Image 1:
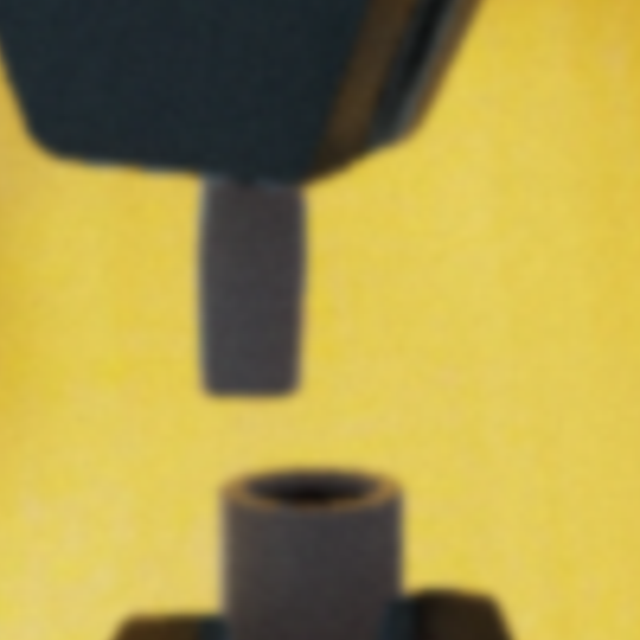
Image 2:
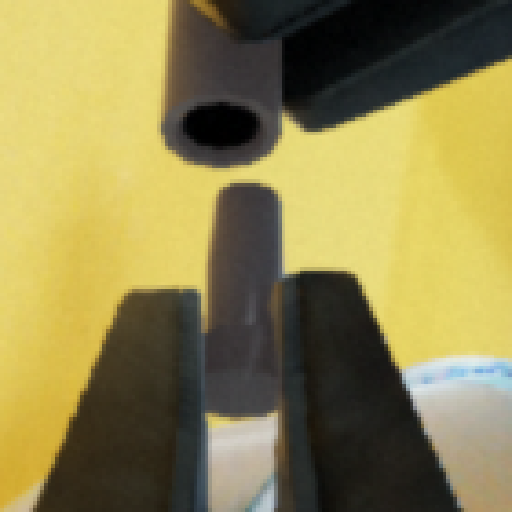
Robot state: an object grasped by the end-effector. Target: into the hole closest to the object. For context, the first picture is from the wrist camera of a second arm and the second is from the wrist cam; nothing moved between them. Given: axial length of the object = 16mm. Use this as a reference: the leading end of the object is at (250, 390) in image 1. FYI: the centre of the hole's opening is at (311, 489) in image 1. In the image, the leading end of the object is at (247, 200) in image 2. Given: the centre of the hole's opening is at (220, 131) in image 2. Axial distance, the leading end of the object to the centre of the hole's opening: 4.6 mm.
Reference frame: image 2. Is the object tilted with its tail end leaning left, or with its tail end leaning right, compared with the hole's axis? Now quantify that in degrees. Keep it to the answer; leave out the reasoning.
0°

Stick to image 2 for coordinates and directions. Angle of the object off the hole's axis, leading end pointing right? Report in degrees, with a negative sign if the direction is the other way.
0

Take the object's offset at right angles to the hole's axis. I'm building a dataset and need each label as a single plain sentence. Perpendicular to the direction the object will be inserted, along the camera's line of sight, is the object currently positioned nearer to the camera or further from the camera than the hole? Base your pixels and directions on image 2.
It is positioned further from the camera.

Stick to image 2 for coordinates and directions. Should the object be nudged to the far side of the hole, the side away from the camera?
No
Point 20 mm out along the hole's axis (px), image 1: (320, 51)
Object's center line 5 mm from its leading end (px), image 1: (251, 279)
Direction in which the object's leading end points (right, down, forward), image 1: [-0.01, 1.00, -0.07]
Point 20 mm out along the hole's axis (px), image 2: (205, 368)
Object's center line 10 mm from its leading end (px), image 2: (242, 318)
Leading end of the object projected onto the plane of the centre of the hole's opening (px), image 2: (250, 151)
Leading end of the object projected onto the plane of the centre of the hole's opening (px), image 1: (248, 492)

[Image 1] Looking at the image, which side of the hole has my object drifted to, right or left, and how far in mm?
Left, 2.9 mm

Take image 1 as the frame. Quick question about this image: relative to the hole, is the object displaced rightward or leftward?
It's displaced leftward.
